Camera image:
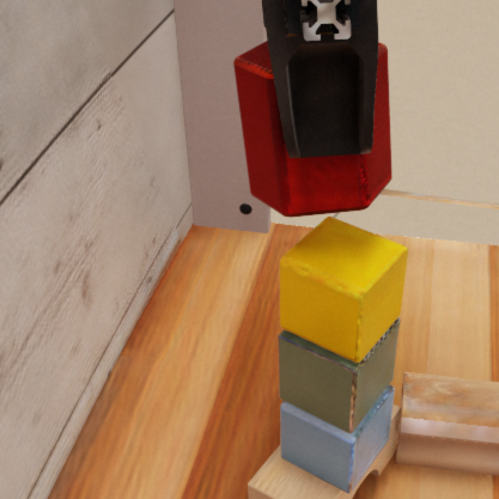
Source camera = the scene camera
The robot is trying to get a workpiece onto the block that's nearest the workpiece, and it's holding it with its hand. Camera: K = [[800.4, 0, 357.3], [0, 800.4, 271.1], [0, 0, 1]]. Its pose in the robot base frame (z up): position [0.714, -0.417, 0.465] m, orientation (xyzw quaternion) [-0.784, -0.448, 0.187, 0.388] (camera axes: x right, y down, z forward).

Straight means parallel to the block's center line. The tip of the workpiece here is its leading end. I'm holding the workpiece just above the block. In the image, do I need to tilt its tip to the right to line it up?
No

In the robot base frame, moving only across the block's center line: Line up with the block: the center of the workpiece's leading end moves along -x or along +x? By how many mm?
11 mm +x

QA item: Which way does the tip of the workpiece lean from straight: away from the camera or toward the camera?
The tip leans 9° toward the camera.

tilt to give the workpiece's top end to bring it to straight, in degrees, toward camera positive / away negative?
+9°

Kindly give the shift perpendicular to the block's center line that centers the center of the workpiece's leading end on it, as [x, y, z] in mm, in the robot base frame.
[11.1, 2.2, 0.0]

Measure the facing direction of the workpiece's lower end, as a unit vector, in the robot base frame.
[0.19, 0.00, -0.98]

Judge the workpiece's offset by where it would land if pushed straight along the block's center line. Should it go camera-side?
Yes.

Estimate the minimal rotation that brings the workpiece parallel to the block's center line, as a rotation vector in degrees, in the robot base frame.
[0, 11, 0]
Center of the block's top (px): [345, 250]
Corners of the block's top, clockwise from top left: [278, 257], [328, 212], [409, 244], [363, 293]
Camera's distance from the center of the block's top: 24.2 cm
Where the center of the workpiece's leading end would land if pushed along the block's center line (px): [320, 233]
